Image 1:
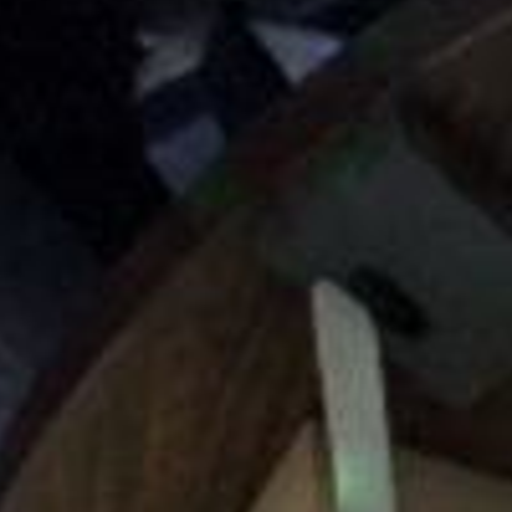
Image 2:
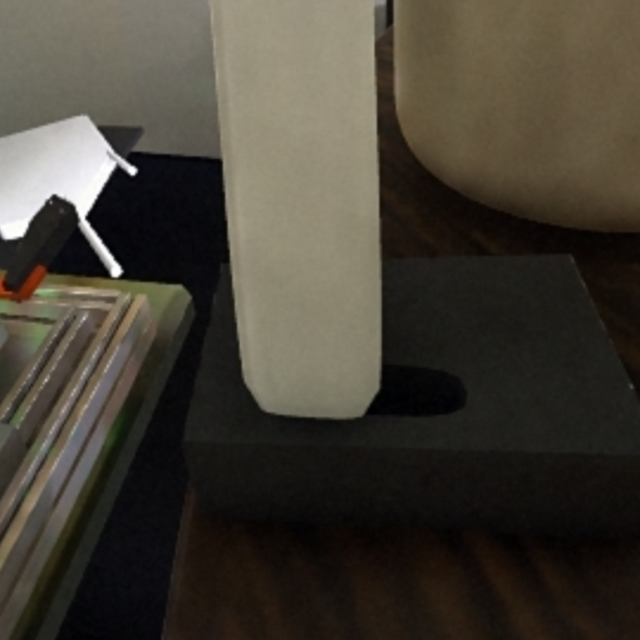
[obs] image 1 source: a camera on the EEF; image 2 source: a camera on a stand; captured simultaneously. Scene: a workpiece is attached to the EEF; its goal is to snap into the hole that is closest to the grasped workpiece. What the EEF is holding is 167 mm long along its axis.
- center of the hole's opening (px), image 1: (389, 304)
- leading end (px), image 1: (342, 299)
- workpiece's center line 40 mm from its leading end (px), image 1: (362, 469)
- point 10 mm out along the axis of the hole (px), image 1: (395, 340)
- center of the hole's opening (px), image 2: (378, 388)
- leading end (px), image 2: (311, 407)
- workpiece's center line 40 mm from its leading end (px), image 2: (294, 99)
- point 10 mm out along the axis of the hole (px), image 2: (375, 327)
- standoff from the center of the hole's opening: 1.4 mm
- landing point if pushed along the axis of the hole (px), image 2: (312, 415)
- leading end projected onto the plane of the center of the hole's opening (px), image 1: (341, 294)

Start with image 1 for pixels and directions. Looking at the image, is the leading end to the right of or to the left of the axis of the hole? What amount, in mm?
left, 7.7 mm

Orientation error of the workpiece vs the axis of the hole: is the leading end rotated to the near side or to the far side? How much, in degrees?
near side, 4°

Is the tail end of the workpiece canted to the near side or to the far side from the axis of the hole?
far side

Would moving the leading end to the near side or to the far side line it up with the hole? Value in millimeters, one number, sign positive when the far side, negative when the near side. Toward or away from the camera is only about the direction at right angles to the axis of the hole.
3.8

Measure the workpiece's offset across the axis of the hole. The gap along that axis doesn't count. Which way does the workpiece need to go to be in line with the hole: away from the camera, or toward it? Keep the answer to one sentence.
It needs to go away from the camera.

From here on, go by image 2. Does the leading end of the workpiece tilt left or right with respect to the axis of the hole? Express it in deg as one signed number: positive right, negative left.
-2

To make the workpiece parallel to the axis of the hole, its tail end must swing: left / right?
left
